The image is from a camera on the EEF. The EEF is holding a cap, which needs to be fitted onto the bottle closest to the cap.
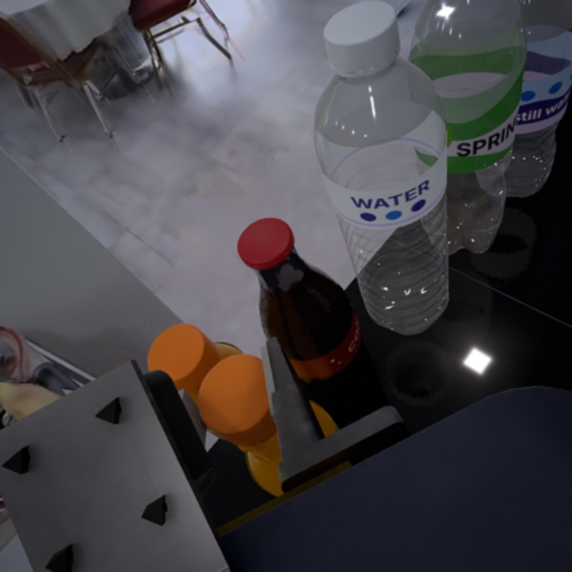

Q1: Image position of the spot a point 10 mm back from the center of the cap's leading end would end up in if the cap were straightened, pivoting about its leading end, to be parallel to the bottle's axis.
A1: (242, 398)
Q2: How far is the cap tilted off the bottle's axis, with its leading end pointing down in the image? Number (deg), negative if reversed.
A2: 0
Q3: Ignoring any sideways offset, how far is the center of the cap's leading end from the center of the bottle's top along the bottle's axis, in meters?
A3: 0.0136 m
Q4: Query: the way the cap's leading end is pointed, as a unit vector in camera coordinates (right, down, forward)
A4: [0.30, 0.52, 0.80]
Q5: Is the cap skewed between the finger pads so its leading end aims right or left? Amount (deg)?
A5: 0 deg
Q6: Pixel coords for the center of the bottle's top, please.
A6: (264, 422)
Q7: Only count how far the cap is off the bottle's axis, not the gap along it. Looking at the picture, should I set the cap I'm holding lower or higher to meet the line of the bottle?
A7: lower
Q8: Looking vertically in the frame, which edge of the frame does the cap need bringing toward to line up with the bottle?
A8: The bottom edge
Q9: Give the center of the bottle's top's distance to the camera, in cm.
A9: 20.5 cm
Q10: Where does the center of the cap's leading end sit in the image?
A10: (251, 406)
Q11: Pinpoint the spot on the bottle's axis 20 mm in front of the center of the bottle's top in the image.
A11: (247, 408)
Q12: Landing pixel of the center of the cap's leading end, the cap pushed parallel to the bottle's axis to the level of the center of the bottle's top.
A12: (262, 415)
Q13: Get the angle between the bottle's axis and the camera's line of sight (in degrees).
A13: 25
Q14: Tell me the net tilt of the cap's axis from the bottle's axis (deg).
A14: 0
